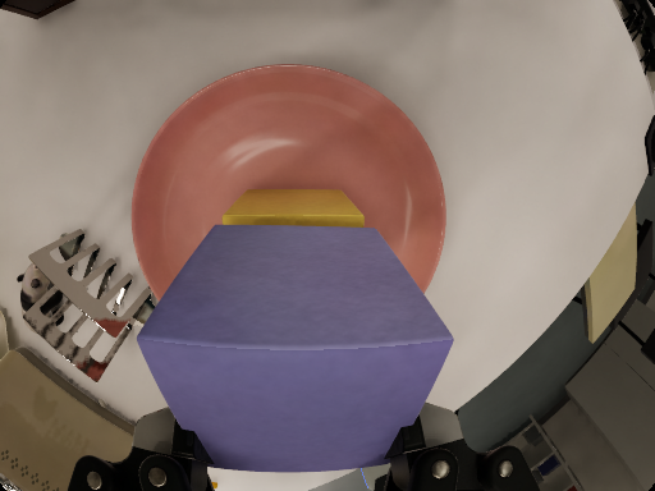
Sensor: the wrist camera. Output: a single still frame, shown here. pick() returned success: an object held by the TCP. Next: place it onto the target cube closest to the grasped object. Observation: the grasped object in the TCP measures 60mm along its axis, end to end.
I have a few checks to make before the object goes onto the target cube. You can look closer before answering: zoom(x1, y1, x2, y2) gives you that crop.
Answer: zoom(120, 141, 470, 491)
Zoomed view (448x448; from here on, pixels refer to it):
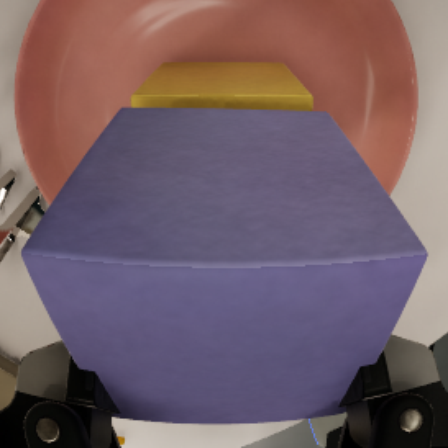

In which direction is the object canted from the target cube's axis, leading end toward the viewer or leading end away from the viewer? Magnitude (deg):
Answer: 2° toward

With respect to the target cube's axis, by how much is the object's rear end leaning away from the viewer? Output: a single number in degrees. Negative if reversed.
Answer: +2

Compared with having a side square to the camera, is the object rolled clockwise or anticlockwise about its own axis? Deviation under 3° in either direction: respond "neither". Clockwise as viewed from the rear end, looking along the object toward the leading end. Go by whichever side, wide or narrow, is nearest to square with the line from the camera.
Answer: neither
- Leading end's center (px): (223, 197)
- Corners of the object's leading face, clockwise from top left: (120, 105), (329, 110), (304, 262), (141, 262)
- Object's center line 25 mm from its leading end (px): (223, 251)
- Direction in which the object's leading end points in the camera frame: [-0.10, -0.40, 0.91]
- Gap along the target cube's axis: 12.8 mm
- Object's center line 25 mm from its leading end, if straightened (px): (223, 248)
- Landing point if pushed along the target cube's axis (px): (223, 177)
